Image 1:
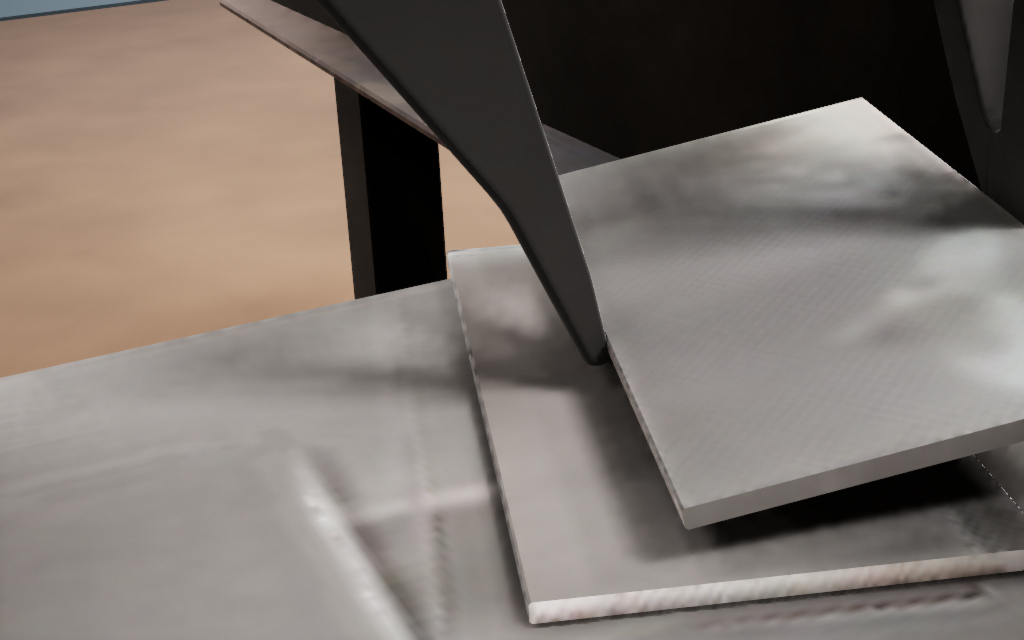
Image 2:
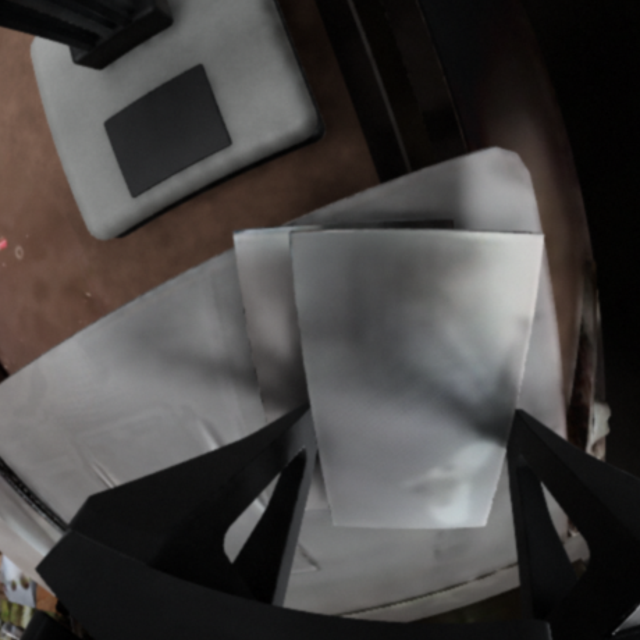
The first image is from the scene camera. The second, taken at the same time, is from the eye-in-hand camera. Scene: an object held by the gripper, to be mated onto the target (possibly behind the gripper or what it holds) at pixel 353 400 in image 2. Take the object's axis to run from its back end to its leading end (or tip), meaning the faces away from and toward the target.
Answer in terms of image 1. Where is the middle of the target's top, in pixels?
(682, 365)
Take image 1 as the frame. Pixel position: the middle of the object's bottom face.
(796, 270)
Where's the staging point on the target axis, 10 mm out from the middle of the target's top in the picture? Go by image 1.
(682, 302)
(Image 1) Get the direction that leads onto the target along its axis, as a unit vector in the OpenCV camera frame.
[0.05, 0.92, 0.39]
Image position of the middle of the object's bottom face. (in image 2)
(413, 419)
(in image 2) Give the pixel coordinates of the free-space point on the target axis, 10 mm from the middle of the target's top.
(356, 419)
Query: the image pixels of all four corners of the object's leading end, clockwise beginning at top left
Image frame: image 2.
(291, 230), (540, 232), (484, 520), (333, 520)
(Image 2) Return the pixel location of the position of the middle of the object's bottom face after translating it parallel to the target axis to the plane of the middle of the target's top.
(405, 394)
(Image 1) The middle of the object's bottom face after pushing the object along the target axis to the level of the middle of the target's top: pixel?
(794, 352)
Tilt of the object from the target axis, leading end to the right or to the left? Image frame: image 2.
right
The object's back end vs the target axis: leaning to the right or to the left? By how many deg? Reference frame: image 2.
left, 10°
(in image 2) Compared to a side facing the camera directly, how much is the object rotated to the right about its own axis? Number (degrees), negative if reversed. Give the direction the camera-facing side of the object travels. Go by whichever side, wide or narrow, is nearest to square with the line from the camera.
+2
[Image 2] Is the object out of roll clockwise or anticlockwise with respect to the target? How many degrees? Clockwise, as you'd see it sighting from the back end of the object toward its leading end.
0°
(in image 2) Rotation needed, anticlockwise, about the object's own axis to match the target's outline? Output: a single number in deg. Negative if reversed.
0
